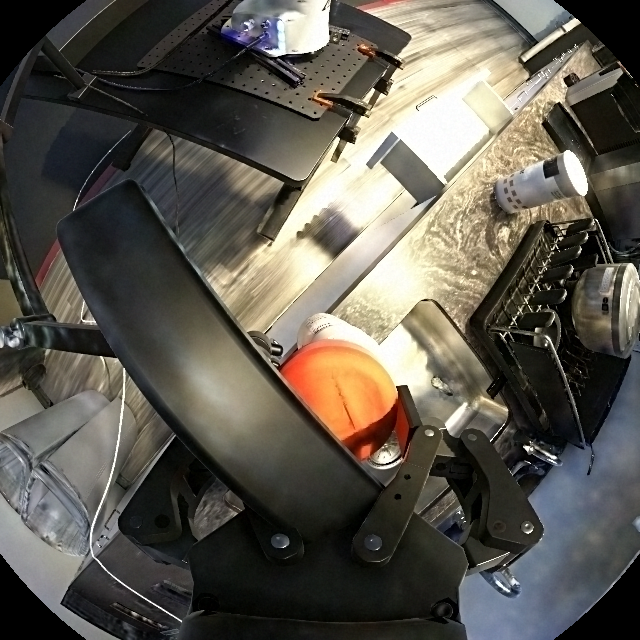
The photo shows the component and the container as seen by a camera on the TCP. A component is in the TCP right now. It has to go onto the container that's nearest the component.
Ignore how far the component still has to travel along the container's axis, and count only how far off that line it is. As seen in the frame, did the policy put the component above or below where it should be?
Above
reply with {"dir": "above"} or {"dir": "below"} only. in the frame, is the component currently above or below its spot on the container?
{"dir": "above"}
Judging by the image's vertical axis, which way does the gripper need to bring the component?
Down
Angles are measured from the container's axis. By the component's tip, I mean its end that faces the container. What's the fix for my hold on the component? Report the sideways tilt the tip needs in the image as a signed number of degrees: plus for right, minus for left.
-12°
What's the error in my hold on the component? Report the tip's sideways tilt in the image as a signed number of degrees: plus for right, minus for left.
12°
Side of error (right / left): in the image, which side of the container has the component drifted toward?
Left
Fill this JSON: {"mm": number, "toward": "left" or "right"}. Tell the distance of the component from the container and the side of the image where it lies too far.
{"mm": 24.6, "toward": "left"}
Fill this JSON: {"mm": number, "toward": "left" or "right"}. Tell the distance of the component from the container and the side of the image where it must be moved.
{"mm": 24.6, "toward": "right"}
